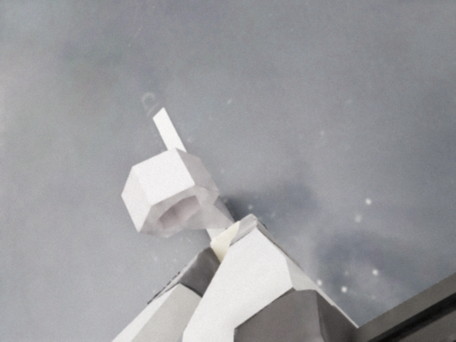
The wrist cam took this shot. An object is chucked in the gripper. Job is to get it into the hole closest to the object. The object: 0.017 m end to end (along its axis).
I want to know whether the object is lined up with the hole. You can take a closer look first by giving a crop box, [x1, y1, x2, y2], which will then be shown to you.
[100, 100, 300, 300]
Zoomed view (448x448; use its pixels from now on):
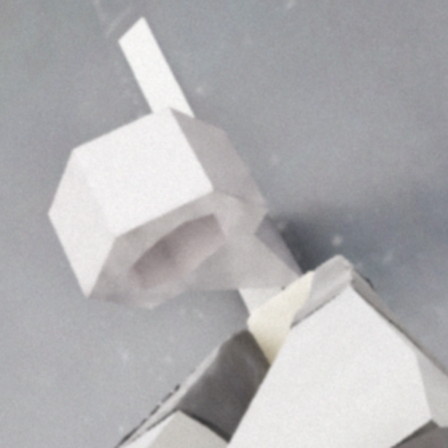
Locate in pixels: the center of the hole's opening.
(179, 253)
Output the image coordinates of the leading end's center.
(284, 291)
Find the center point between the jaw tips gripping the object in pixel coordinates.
(293, 312)
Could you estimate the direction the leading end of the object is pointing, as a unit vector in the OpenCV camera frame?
[-0.52, -0.82, 0.26]
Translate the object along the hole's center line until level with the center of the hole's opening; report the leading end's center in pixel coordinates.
(239, 211)
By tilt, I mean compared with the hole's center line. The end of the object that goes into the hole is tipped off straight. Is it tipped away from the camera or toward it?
toward
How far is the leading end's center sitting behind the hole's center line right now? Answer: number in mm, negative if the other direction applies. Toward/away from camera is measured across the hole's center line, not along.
-2.9
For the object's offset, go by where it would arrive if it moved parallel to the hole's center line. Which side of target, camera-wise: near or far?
Near.
